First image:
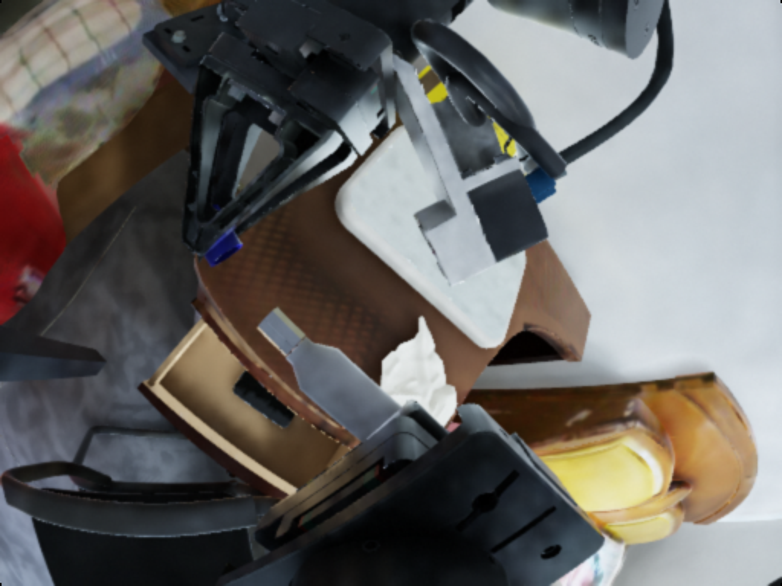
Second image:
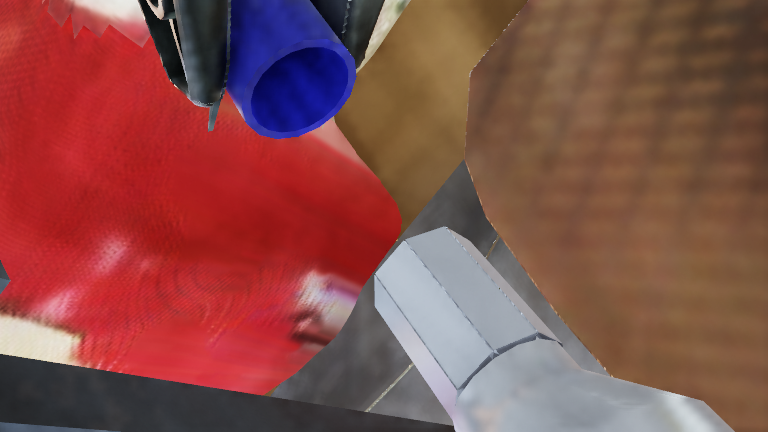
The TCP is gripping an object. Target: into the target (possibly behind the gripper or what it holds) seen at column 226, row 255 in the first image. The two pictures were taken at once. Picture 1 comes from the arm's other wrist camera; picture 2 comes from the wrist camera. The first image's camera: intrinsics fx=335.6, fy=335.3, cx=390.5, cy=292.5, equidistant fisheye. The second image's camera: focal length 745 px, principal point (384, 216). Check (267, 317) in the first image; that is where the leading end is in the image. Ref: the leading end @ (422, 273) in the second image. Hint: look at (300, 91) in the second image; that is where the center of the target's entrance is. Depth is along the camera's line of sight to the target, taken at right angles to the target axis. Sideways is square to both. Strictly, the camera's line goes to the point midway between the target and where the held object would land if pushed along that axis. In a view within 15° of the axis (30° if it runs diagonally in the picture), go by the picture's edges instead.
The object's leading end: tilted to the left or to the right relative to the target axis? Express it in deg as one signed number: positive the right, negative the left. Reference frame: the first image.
-9.8
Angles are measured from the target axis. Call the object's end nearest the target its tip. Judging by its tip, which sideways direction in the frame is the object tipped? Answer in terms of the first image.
Left
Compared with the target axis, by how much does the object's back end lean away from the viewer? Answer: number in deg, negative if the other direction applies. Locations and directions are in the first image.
-10.1
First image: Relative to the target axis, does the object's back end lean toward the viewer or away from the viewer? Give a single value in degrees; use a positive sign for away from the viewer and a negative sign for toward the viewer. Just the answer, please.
-10.1
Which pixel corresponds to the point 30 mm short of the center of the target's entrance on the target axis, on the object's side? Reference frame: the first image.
(262, 309)
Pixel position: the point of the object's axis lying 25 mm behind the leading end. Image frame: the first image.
(306, 355)
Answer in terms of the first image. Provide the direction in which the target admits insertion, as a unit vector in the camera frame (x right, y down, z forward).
[-0.53, -0.82, -0.21]
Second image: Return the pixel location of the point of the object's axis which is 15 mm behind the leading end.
(492, 360)
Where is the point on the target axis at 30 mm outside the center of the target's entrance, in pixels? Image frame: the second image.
(404, 246)
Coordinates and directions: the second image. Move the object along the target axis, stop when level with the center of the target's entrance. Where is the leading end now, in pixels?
(300, 92)
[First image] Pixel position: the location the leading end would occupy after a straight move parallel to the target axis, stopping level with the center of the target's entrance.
(226, 255)
